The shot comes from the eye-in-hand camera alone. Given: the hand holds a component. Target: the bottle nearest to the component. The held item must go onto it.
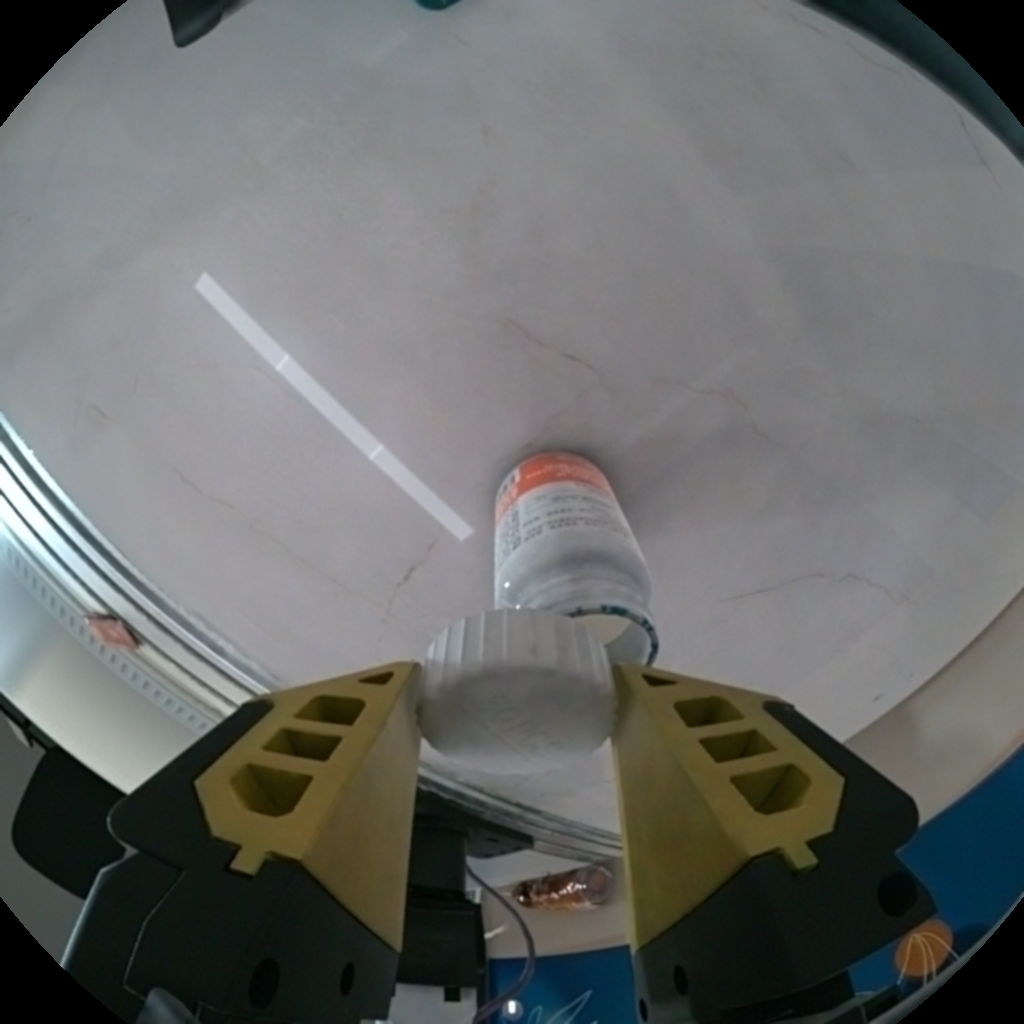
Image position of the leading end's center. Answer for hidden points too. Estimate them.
(516, 675)

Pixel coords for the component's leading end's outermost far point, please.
(527, 726)

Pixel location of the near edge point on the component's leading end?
(502, 606)

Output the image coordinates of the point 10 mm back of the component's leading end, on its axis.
(517, 710)

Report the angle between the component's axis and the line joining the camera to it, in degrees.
49

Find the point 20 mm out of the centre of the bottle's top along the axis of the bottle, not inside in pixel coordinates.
(601, 732)

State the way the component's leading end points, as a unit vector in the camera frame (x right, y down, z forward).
[-0.01, -0.47, 0.88]

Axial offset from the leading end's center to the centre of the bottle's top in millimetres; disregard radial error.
4 mm

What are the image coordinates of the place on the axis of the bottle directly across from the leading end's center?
(590, 675)

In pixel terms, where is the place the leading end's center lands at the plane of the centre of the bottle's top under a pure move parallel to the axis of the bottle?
(515, 661)

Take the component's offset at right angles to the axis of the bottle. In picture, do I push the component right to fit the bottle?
Yes

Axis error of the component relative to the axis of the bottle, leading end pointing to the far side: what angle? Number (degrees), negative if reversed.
2

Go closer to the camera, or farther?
Farther.
